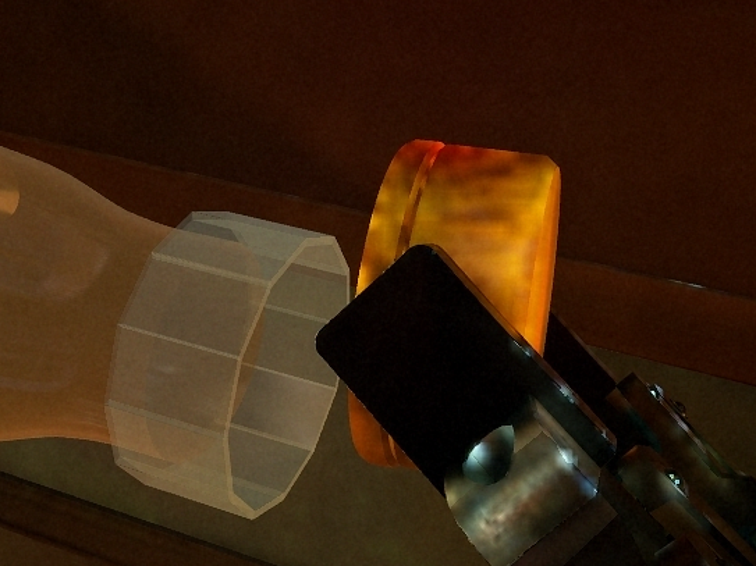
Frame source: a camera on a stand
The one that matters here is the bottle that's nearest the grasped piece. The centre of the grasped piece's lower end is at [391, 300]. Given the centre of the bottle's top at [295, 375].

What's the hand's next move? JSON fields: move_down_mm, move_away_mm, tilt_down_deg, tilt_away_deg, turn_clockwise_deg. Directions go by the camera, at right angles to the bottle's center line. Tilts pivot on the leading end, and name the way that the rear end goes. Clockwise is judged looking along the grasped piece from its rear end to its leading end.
{"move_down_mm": 15.8, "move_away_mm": -0.7, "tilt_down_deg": 6, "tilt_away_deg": -5, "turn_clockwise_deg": 0}
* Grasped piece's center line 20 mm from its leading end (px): [515, 318]
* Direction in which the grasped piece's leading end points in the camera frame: [-0.97, -0.13, 0.22]
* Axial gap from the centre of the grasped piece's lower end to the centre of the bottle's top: 12.5 mm
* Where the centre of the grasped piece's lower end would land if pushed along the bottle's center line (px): [321, 283]
